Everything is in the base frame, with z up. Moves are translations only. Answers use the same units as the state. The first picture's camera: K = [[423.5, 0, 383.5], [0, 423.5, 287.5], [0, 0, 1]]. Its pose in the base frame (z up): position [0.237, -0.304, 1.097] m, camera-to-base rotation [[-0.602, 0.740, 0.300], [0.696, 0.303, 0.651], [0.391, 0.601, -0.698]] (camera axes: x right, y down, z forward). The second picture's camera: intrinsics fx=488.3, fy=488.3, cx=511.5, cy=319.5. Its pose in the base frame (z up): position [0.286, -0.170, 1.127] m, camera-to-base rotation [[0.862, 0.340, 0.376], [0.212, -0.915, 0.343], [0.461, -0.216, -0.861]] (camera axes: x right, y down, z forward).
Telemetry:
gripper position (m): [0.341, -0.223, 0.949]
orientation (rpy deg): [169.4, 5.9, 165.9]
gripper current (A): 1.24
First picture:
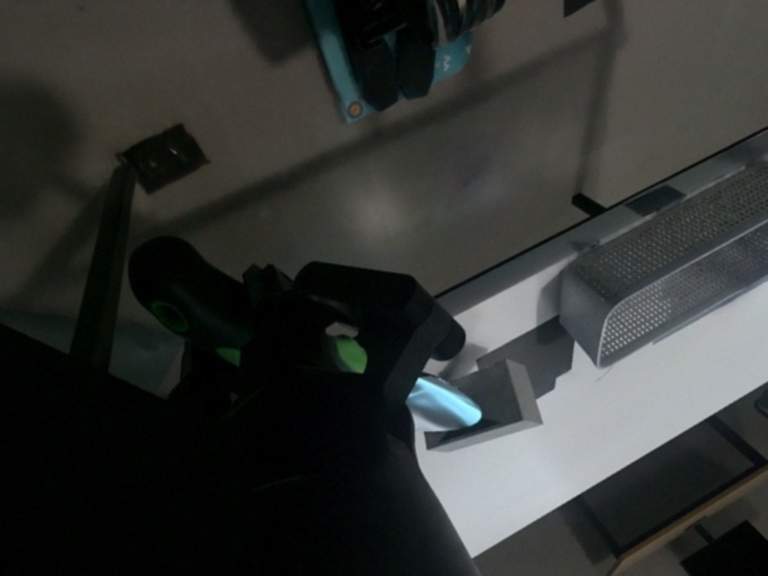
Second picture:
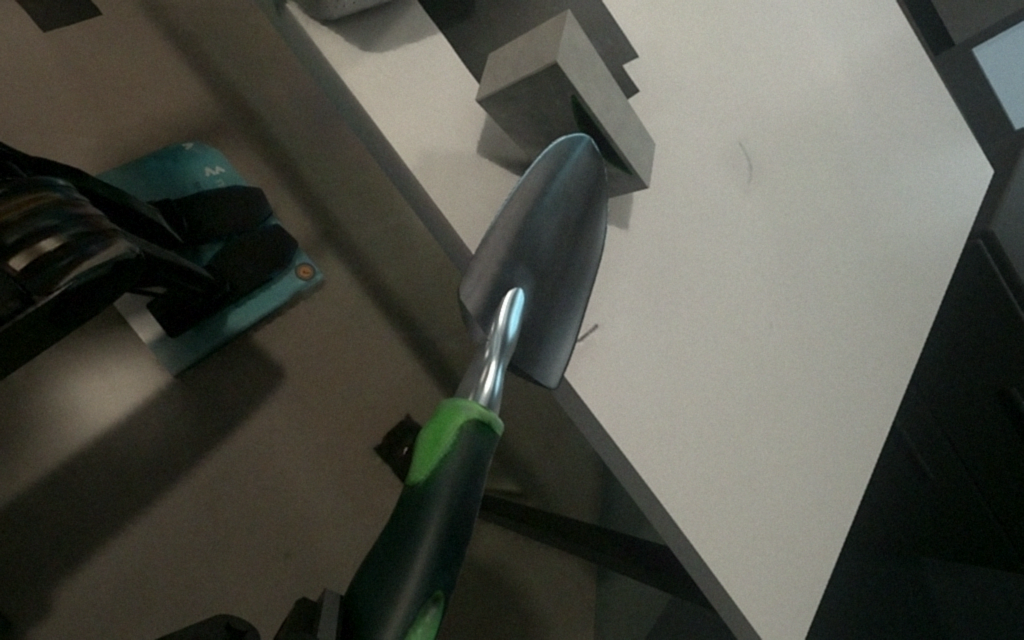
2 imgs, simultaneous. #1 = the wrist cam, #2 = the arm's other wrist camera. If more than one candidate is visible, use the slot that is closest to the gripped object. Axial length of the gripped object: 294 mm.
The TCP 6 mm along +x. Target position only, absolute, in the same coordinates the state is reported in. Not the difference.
[0.347, -0.223, 0.949]

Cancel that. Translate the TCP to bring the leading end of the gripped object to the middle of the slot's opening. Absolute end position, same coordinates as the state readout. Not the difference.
[0.340, -0.221, 0.951]
